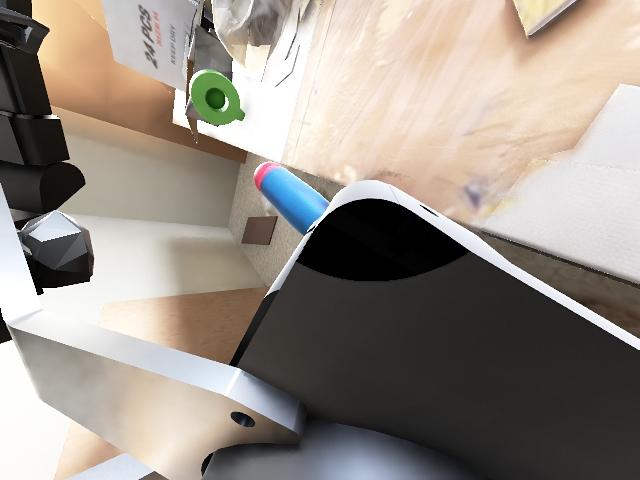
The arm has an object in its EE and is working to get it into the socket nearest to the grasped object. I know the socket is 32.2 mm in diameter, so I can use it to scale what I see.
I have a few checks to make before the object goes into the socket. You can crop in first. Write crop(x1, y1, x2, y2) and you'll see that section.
crop(150, 70, 350, 270)
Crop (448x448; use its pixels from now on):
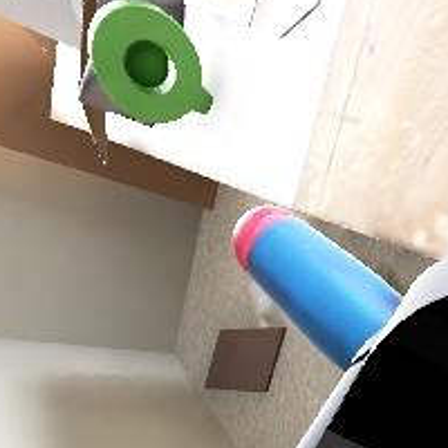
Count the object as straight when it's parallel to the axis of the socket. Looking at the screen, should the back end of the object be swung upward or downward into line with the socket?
upward
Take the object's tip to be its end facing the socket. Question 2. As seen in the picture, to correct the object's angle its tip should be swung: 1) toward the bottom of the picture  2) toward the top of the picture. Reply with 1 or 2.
1
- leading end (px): (257, 233)
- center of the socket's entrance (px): (150, 68)
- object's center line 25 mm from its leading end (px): (300, 270)
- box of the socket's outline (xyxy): [123, 39, 175, 95]
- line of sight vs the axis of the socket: 13 degrees
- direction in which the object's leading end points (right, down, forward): [-0.67, -0.63, 0.39]
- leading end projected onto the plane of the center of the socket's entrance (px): (143, 65)
